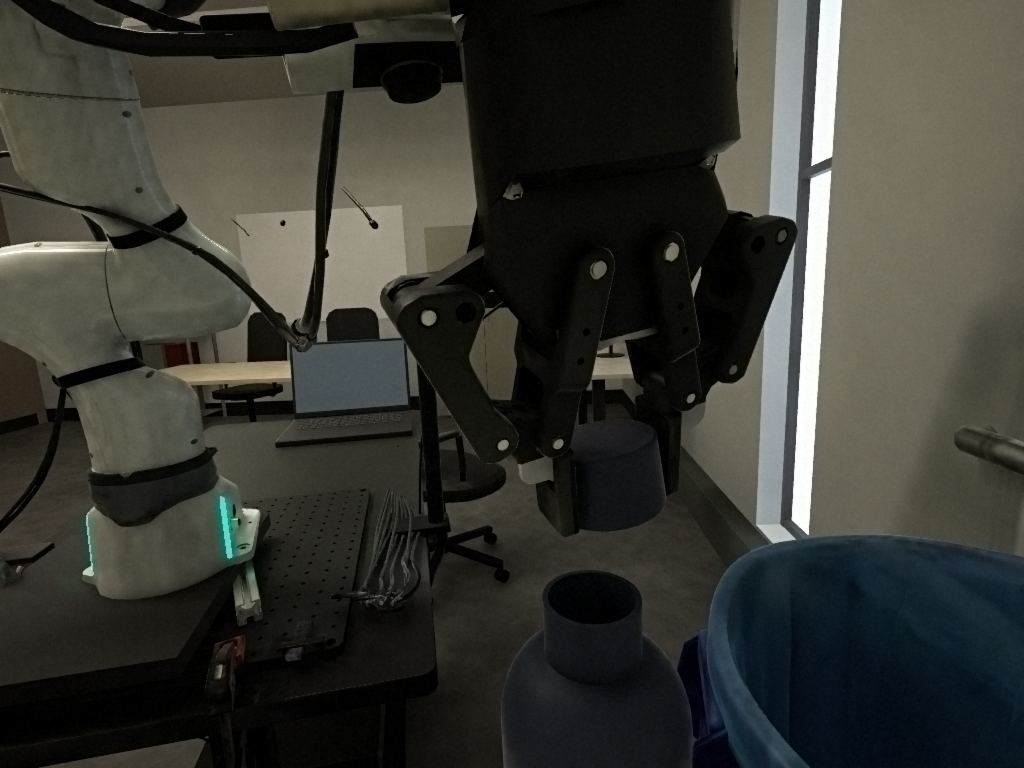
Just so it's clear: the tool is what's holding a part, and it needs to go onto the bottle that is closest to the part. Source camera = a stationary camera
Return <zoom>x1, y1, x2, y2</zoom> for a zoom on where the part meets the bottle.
<zoom>480, 410, 770, 700</zoom>
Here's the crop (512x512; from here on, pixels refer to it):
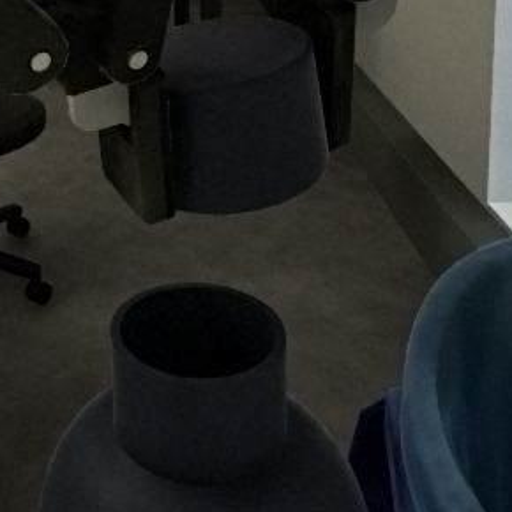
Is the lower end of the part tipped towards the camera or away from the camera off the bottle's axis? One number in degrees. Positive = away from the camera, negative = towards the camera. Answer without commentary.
5
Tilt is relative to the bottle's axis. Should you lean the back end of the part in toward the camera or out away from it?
away
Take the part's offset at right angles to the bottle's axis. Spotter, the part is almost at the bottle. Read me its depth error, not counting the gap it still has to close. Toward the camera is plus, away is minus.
-20.7 mm
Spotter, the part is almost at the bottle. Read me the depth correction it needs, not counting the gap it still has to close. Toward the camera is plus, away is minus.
+20.7 mm
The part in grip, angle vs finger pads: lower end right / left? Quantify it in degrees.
0°
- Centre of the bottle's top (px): (196, 328)
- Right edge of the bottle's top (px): (286, 333)
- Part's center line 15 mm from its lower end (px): (221, 105)
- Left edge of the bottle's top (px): (109, 324)
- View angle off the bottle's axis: 57°
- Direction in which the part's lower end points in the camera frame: [0.21, 0.95, 0.23]
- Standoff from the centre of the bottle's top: 27.4 mm
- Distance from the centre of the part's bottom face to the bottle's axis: 22.2 mm
